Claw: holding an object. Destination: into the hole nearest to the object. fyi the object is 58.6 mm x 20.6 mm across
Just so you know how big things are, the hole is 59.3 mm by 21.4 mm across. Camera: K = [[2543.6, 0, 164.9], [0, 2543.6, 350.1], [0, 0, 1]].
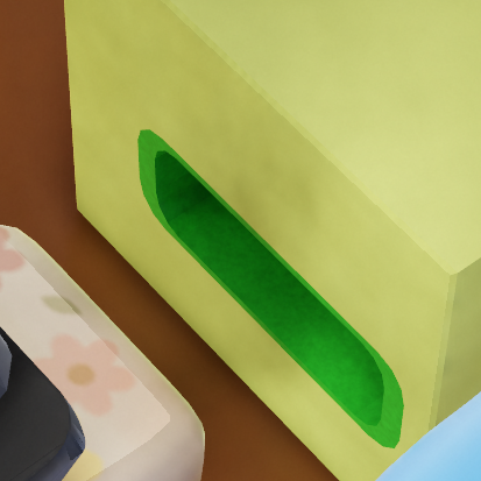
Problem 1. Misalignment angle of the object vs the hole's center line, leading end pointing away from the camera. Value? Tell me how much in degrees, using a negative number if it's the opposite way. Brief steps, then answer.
If it were straight, the object would be seen about 71° from end-on
It's seen about 64° from end-on
Its rear end leans 71 - 64 = 7° toward the camera, so its leading end points away from the camera
Answer: +7
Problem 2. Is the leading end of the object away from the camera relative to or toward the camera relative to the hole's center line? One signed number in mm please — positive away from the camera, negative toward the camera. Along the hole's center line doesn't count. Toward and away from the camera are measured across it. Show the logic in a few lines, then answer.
Leading end at [112, 346], hole at [265, 286]
Gap along the axis ≈ 33.4 mm
Pushed straight in, it lands at [277, 239]
Its miss has a component of 36.5 px toward the camera
Scale that way ≈ 2.4 px/mm
Offset = 36.5 / 2.4 = 15.2 mm
Answer: -15.2
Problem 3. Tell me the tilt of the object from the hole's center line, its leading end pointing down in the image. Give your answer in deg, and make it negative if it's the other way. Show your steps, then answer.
Leading end at [112, 346]
10 mm back along its center line: [61, 375]
If it were straight, that would be at [60, 379]
The difference has a component of 3.3 px up in the image
At about 6.49 px/mm, that's 3.3 / 6.49 = 0.5 mm
Its rear end leans asin(0.5 / 10) = 3° that way, so its leading end points down in the image
Answer: +3
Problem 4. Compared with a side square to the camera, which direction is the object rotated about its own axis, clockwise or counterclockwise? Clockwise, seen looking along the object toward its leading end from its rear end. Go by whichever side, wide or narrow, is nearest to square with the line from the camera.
counterclockwise
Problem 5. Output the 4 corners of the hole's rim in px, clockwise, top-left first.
[154, 136], [386, 367], [378, 439], [155, 214]
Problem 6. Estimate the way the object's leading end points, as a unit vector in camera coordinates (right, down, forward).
[0.78, -0.45, 0.45]
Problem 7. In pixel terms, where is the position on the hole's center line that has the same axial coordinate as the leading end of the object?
[105, 391]
